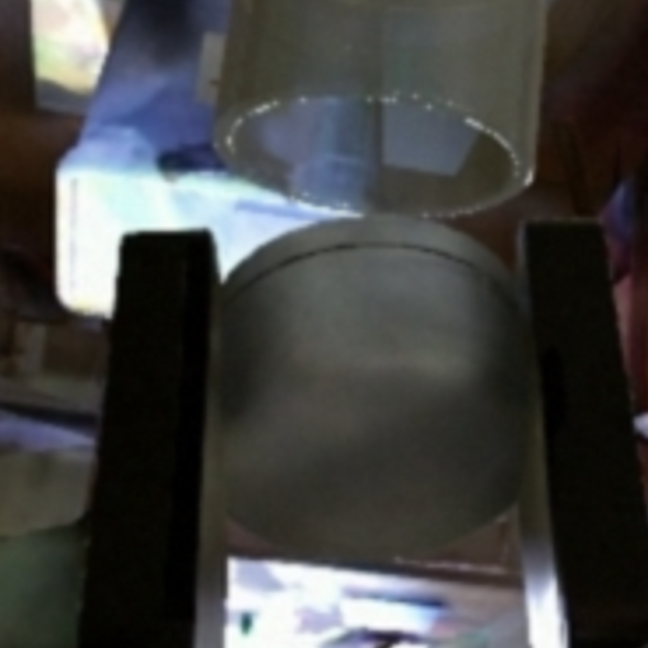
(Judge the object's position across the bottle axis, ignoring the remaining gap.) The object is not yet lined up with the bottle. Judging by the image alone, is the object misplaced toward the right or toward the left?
Toward the right
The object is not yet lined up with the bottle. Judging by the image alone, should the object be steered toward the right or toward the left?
Toward the left
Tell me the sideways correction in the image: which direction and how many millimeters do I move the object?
Left, 1 mm
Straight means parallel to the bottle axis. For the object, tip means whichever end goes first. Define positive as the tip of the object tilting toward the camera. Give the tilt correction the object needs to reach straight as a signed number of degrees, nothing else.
26
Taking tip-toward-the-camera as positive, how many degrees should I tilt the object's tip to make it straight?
26 degrees
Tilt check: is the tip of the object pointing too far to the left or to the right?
left
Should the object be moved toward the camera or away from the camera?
toward the camera
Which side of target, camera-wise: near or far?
Far.
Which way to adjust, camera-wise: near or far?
Near.
